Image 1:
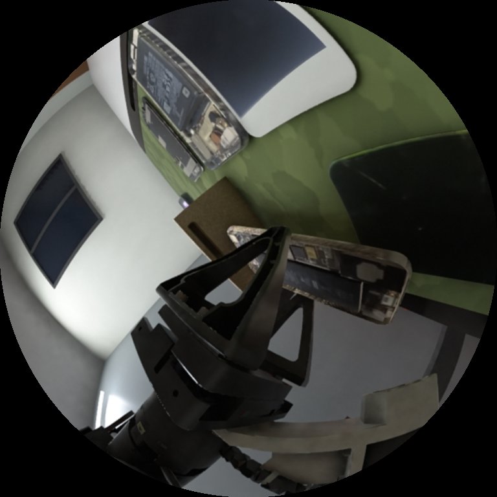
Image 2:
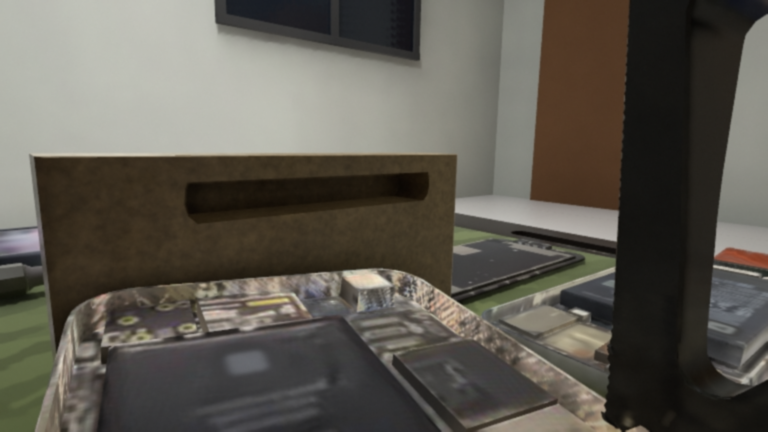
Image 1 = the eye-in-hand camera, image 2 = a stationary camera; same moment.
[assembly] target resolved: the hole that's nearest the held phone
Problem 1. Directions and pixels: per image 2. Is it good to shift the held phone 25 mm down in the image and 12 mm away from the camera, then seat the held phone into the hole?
Not yet. That move goes the wrong way. Swing the held phone's back end 10° up in the image and 9° away from the camera, pivoting on its leading end. Twist it 3° counterclockwise, as seen from its back end. Move the held phone 25 mm up in the image and 12 mm away from the camera. Then guide it straight in.
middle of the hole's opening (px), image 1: (214, 249)
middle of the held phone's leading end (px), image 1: (243, 252)
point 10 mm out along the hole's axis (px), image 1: (217, 250)
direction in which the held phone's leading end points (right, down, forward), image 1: [-0.63, -0.18, 0.76]
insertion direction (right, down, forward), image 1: [-0.45, -0.10, 0.89]
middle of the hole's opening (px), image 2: (332, 193)
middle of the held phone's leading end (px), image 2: (267, 289)
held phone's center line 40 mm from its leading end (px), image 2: (346, 407)
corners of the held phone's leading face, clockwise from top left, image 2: (106, 288), (385, 266), (382, 289), (107, 319)
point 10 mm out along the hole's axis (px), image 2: (357, 197)
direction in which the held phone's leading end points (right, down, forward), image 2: [-0.48, -0.25, 0.84]
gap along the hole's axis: 6 mm
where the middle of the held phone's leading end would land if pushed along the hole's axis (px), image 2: (254, 282)
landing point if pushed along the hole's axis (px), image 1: (240, 251)
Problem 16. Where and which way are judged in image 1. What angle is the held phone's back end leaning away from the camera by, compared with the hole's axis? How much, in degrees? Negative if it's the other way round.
13
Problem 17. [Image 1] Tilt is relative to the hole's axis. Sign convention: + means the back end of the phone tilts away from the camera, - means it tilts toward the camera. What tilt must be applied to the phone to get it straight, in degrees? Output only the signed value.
-13
